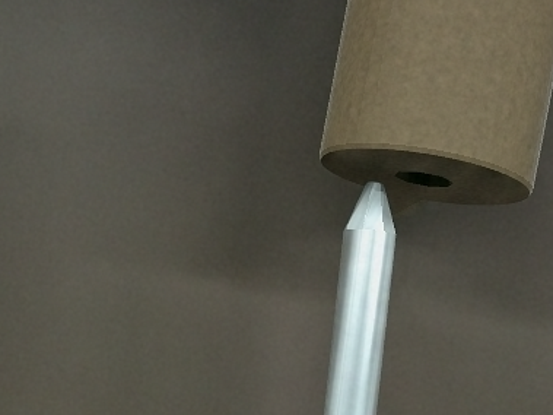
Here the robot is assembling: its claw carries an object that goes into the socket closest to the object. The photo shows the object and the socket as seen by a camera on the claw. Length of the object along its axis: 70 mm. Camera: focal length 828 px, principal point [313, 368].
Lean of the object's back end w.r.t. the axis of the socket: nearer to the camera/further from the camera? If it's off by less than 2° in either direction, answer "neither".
neither
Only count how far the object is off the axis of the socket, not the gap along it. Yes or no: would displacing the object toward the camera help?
No
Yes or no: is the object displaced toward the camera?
Yes
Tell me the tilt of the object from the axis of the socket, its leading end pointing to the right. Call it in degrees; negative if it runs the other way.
-4
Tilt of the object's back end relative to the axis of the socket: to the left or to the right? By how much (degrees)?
Right, 4°
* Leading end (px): [374, 182]
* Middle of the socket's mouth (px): [423, 179]
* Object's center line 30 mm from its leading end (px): [351, 396]
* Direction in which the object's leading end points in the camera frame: [0.11, -0.99, -0.04]
